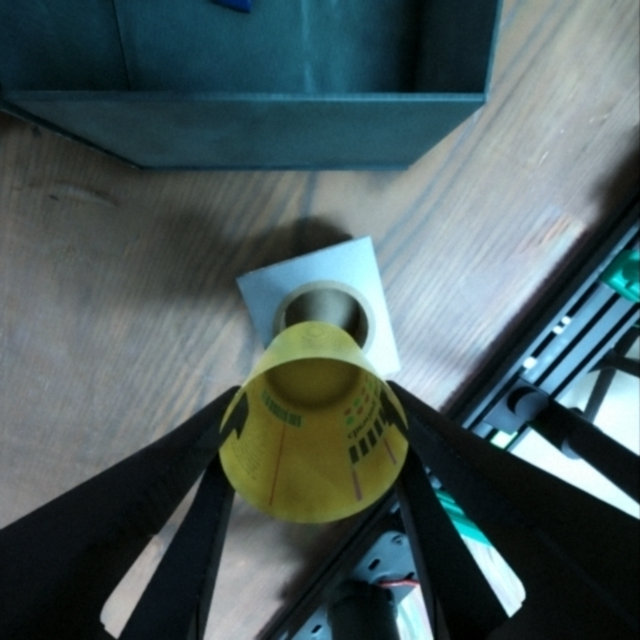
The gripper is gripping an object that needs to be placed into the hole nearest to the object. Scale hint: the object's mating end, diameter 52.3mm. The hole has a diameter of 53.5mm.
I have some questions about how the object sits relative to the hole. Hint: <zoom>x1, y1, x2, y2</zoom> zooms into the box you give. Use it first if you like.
<zoom>140, 210, 490, 560</zoom>
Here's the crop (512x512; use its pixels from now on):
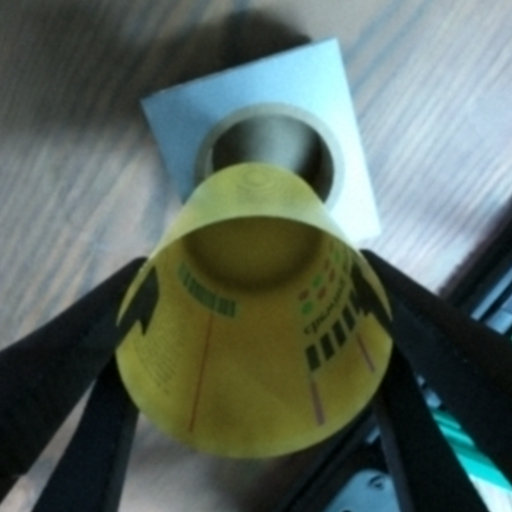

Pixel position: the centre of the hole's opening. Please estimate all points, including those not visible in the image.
[269, 176]

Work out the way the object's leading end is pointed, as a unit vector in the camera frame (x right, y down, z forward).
[-0.04, -0.17, 0.98]

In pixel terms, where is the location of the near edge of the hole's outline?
[265, 111]

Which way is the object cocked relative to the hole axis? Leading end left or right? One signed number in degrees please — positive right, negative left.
-1

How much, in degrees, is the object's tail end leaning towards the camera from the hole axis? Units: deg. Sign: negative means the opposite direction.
6

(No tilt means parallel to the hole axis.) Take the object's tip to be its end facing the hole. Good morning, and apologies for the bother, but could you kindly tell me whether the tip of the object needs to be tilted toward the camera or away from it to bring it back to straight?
Toward

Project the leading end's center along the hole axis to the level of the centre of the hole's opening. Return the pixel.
[253, 206]

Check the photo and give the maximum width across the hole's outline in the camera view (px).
130 px

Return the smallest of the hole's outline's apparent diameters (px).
119 px

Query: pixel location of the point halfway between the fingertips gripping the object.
[253, 270]

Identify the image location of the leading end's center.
[253, 227]

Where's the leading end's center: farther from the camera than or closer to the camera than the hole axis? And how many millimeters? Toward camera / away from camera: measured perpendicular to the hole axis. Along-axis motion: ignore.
Farther, 13 mm

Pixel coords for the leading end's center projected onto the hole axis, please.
[272, 194]

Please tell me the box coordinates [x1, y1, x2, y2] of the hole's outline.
[204, 113, 334, 233]
